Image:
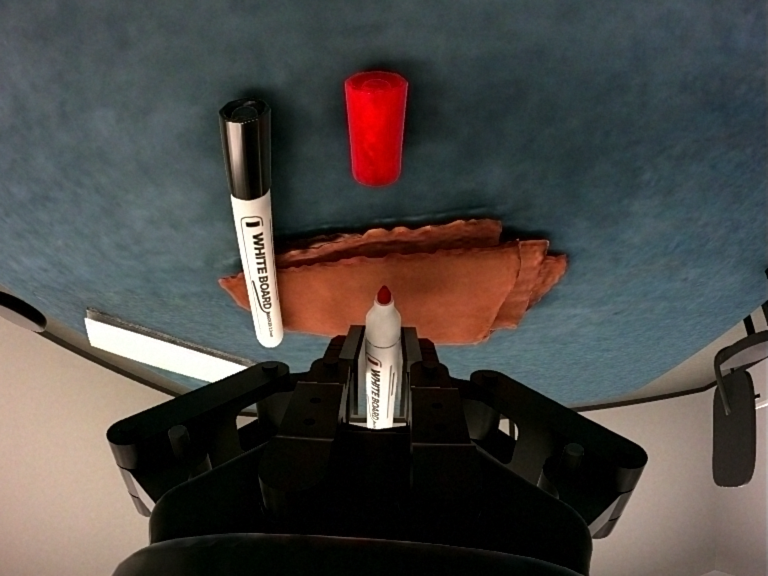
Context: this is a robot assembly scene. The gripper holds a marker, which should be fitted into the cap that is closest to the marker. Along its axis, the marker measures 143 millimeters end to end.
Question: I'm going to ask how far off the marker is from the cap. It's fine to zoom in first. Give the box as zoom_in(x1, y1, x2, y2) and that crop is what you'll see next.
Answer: zoom_in(320, 80, 570, 330)
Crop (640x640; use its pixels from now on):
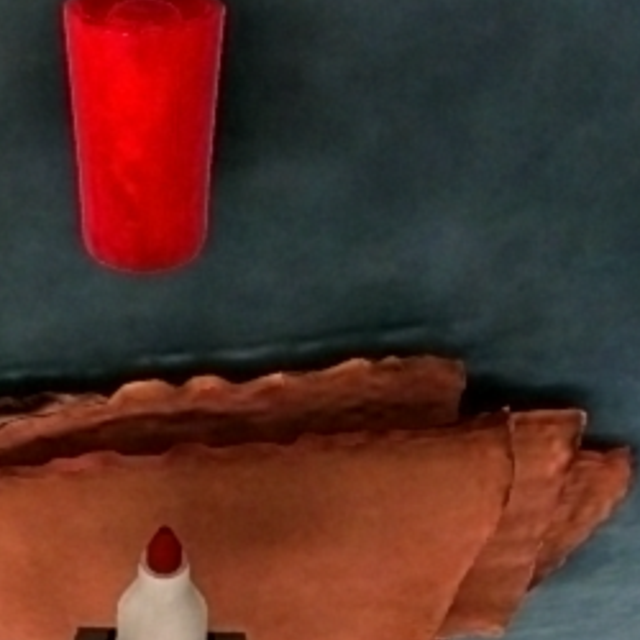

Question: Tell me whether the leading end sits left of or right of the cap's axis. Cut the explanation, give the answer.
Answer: Right

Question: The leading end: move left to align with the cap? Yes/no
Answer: Yes

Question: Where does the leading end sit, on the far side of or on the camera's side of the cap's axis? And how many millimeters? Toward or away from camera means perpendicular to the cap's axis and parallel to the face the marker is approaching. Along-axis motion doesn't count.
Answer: 22.8 mm to the camera's side

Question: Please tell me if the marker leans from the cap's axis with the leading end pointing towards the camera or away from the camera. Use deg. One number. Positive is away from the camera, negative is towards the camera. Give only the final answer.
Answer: 5

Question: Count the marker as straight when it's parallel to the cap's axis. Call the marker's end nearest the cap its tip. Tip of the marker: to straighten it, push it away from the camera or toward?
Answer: Toward
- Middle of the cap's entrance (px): (144, 236)
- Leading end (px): (165, 530)
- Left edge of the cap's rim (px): (91, 237)
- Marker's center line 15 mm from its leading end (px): (162, 602)
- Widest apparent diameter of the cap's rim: 106 px
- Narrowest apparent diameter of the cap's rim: 60 px
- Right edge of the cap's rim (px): (197, 237)
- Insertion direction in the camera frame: [0.01, -0.61, -0.79]
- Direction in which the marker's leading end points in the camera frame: [0.02, -0.67, -0.74]
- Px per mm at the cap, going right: 8.2
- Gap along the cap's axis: 29.3 mm
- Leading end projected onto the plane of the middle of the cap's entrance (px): (168, 361)
